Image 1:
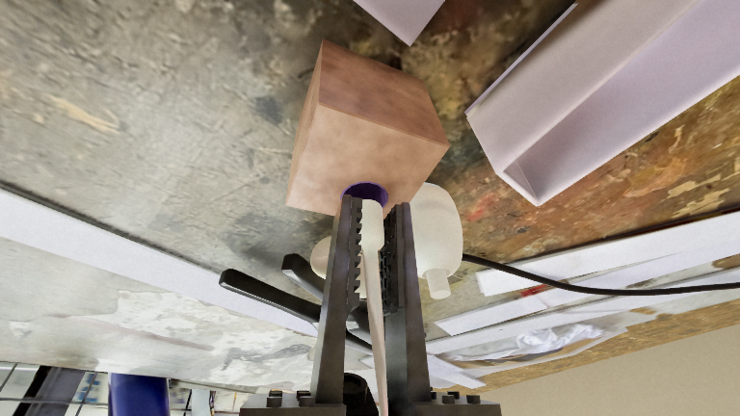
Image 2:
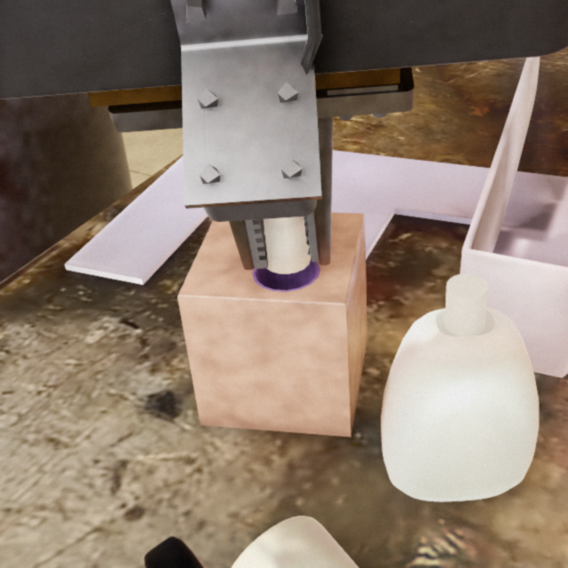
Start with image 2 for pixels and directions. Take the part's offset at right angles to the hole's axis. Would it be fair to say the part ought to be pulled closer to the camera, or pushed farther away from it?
pushed
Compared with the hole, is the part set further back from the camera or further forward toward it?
Further forward
